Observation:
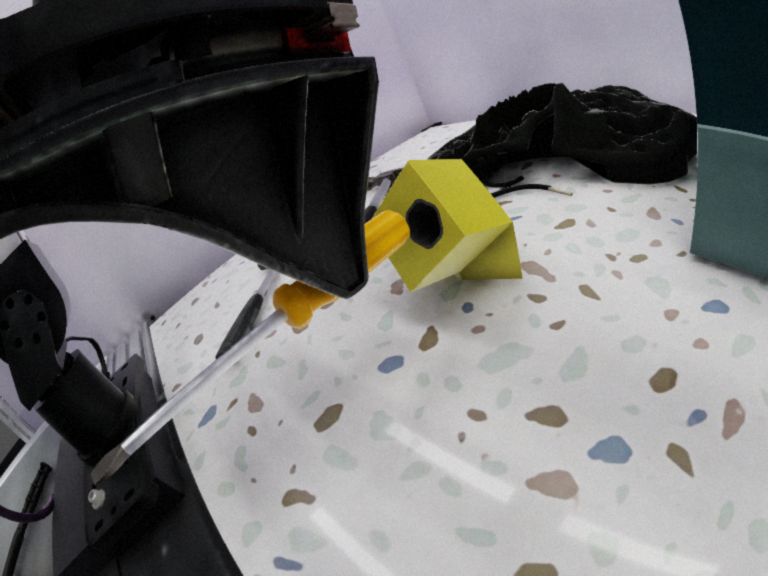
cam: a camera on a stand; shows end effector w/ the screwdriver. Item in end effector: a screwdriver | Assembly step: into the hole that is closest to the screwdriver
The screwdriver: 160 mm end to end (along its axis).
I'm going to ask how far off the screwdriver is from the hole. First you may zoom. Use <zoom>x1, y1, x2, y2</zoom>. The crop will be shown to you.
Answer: <zoom>270, 160, 480, 370</zoom>
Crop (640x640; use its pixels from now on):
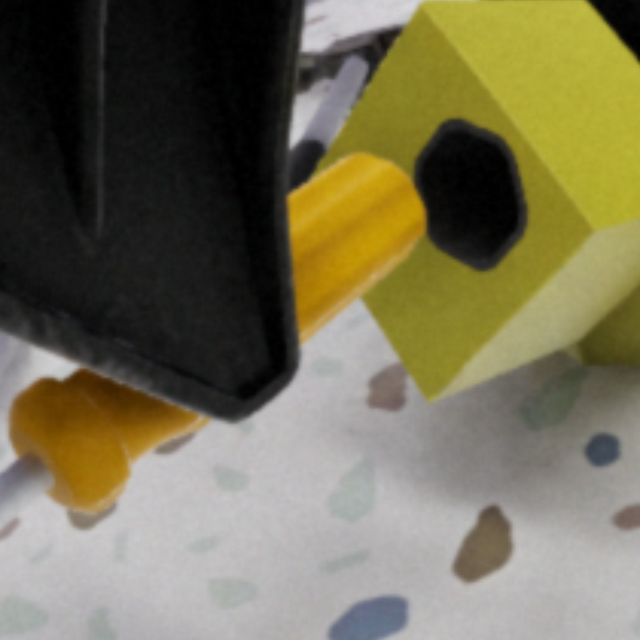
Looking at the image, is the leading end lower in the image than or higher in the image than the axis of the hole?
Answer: Higher
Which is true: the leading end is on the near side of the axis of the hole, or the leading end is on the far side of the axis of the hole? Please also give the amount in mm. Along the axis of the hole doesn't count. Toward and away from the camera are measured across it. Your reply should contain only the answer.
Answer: 0 mm
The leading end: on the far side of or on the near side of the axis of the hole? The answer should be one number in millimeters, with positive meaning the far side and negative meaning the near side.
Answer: 0
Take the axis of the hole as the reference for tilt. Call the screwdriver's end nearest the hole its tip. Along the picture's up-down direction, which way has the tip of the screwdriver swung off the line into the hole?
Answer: Upward
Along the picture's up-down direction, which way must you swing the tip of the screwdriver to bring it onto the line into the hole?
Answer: Downward
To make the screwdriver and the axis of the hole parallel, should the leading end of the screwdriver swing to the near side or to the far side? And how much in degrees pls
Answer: 3° to the near side
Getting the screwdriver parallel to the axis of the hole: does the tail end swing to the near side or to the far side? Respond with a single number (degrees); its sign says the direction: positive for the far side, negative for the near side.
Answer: 3
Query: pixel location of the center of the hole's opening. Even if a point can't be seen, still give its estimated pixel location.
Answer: (468, 194)
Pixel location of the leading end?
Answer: (384, 200)
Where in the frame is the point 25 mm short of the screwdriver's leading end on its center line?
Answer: (277, 282)
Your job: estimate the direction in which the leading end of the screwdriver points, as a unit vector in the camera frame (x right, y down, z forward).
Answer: [0.61, -0.56, 0.55]
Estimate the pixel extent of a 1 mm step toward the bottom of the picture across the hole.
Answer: 6.1
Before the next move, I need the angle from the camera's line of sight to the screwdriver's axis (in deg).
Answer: 48
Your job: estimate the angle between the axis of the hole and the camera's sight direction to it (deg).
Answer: 44
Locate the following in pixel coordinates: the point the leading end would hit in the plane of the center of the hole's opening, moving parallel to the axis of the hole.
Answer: (463, 183)
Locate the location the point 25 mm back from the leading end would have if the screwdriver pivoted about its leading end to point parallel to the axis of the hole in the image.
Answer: (252, 231)
